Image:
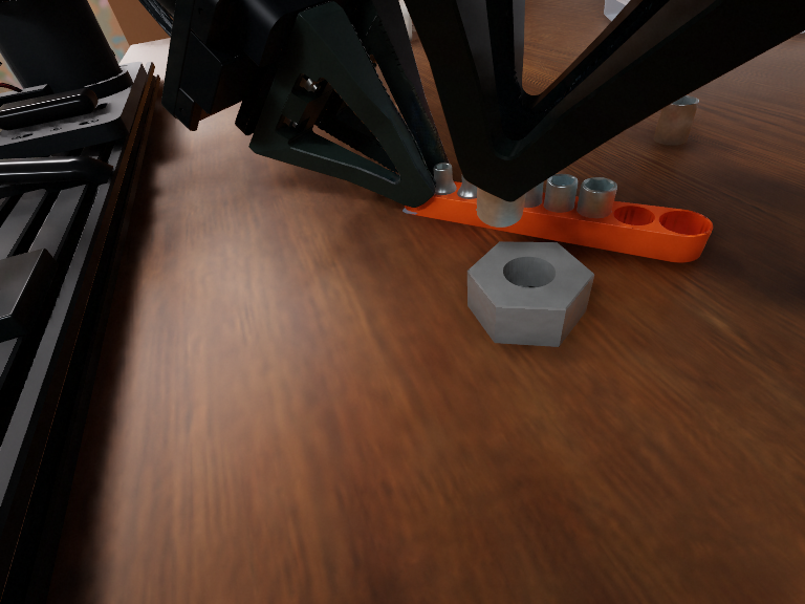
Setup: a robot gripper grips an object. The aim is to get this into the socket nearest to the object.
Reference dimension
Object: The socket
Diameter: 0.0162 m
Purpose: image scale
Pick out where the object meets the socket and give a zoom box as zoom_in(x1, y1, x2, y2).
zoom_in(380, 160, 550, 330)
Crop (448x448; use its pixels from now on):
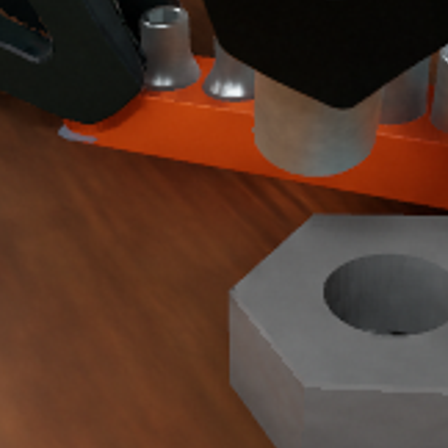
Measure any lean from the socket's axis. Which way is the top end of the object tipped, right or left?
It's tipped right.
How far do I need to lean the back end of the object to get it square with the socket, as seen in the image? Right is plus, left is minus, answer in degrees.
-4.0°
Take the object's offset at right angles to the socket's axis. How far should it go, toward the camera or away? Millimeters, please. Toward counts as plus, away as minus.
+4.3 mm
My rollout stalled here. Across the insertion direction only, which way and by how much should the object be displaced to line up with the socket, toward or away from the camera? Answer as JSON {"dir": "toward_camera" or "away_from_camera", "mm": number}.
{"dir": "toward_camera", "mm": 4.3}
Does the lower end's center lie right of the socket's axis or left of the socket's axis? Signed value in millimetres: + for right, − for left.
-10.2
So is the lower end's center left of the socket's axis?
Yes
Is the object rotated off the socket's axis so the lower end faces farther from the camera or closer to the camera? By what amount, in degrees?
Farther, 16.3°
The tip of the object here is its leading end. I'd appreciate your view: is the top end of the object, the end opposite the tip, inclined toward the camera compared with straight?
Yes
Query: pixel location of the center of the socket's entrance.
[392, 293]
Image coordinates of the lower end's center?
[313, 133]
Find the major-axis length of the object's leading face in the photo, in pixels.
123 px
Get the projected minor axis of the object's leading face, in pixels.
89 px
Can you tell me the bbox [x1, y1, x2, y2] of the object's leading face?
[252, 90, 375, 179]
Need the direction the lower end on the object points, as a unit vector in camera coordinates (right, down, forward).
[0.10, 0.52, 0.85]
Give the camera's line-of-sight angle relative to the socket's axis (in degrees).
52.3°
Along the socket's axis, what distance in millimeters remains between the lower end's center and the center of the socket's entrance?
19.1 mm
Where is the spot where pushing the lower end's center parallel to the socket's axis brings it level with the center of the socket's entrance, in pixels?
[308, 267]
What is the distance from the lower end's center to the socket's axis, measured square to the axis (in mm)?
11.1 mm
